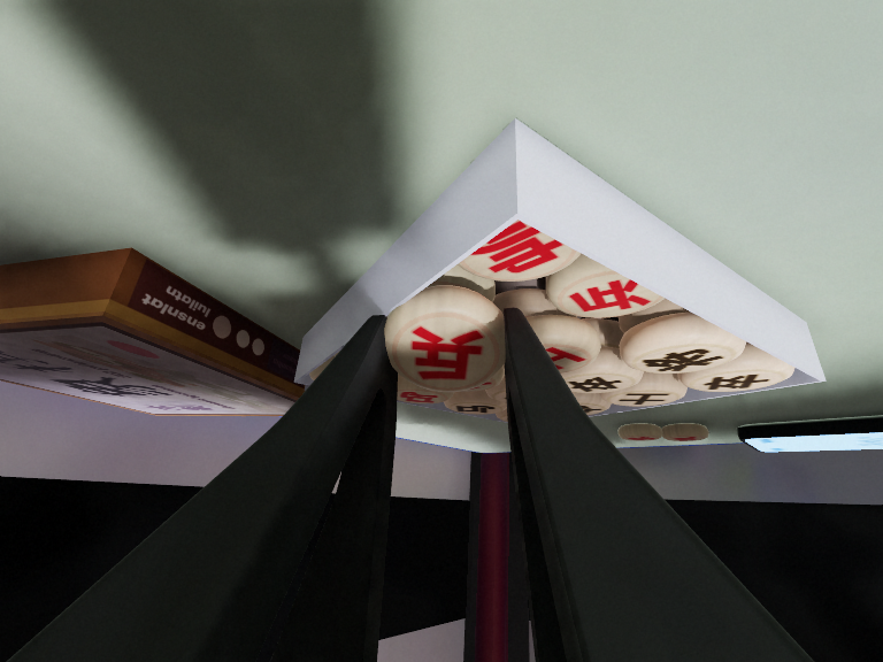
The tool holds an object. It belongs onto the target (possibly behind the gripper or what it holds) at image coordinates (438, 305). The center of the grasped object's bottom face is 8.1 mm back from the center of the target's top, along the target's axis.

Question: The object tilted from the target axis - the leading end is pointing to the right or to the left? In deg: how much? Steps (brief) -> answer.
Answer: Leading end at (447, 329)
10 mm back along its center line: (445, 362)
If it were straight, that would be at (445, 373)
The difference has a component of 0.9 px to the left
At about 4.88 px/mm, that's 0.9 / 4.88 = 0.2 mm
Its rear end leans asin(0.2 / 10) = 1° that way, so its leading end points to the right
=> 1 deg right
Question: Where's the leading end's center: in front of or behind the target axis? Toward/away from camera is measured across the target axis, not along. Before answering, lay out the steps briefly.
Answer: Leading end at (447, 329), target at (438, 305)
Gap along the axis ≈ 8.1 mm
Pushed straight on, it lands at (448, 297)
Its miss has a component of 8.9 px toward the viewer
Scale that way ≈ 1.97 px/mm
Offset = 8.9 / 1.97 = 4.5 mm
=> in front
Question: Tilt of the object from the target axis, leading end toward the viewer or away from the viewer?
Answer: away
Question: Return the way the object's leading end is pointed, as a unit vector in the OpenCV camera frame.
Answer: [0.06, -0.65, 0.76]
